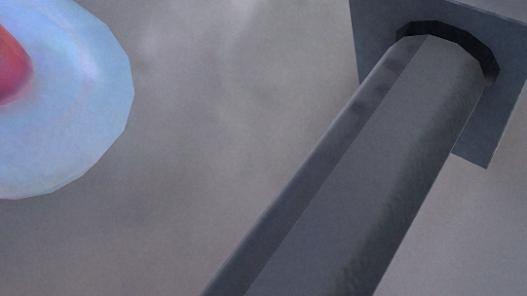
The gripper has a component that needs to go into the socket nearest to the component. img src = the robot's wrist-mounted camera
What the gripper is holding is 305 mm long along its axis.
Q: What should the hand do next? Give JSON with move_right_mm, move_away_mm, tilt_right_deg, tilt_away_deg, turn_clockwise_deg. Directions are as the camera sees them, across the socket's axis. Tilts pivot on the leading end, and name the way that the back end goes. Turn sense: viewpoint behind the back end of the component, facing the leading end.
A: {"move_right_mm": 0.2, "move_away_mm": -3.7, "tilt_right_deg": 0, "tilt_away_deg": 11, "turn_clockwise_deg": 0}

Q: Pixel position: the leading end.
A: (433, 72)

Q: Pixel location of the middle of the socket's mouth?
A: (443, 57)

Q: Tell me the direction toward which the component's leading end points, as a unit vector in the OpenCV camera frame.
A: [0.54, -0.65, 0.53]

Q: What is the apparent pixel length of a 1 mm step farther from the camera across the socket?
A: 1.6

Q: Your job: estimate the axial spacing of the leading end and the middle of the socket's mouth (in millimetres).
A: 6 mm

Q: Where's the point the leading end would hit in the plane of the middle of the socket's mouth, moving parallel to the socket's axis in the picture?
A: (440, 61)

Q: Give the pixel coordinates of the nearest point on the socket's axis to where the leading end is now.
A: (436, 68)

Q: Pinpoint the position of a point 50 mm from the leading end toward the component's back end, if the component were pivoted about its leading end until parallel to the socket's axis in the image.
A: (364, 181)
